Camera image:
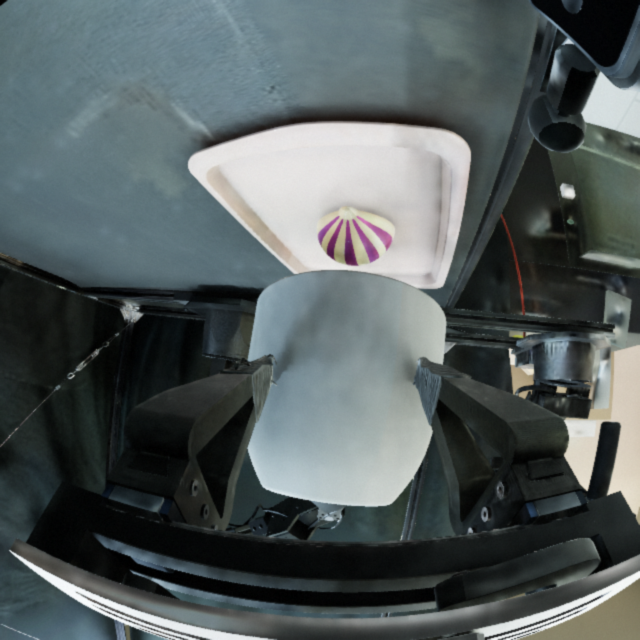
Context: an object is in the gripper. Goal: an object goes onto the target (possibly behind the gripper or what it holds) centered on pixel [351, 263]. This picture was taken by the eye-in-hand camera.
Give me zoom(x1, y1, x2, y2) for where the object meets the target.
zoom(160, 180, 470, 490)
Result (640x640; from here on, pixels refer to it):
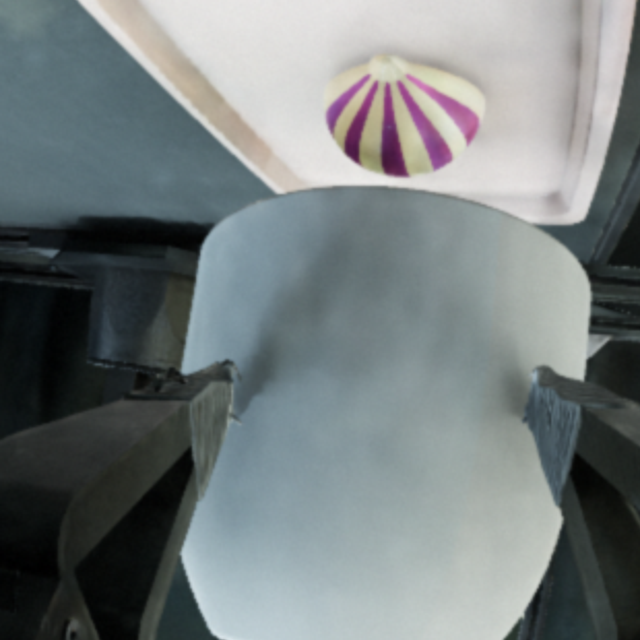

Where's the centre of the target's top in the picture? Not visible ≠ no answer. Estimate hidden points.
[395, 171]

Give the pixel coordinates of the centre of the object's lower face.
[393, 293]

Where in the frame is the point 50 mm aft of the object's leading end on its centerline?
[375, 445]

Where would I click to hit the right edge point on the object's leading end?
[580, 315]

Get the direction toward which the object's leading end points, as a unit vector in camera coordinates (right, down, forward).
[0.14, -0.89, 0.43]

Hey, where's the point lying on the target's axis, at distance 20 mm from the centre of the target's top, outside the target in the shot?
[389, 228]

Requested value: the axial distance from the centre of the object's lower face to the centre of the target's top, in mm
41.4 mm

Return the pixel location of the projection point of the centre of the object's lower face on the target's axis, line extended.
[381, 291]

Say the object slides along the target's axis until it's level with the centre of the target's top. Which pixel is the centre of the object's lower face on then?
[407, 172]

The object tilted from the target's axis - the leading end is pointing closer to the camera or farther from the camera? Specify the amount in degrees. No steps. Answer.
Farther, 15°

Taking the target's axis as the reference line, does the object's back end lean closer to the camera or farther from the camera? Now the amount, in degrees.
Closer, 15°
